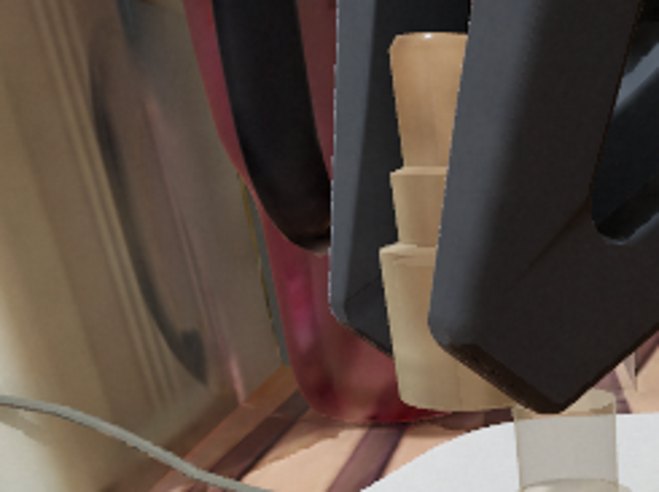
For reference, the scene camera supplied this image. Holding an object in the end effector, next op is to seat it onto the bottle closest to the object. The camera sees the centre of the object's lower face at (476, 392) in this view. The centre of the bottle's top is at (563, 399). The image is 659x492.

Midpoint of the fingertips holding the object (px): (439, 371)
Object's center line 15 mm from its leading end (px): (458, 222)
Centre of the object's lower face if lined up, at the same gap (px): (562, 376)
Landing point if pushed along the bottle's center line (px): (478, 416)
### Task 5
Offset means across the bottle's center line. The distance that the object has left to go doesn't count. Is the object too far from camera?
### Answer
No
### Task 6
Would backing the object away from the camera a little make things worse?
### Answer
No
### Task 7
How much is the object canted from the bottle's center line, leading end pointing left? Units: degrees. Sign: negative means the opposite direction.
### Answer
0
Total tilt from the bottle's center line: 1 deg
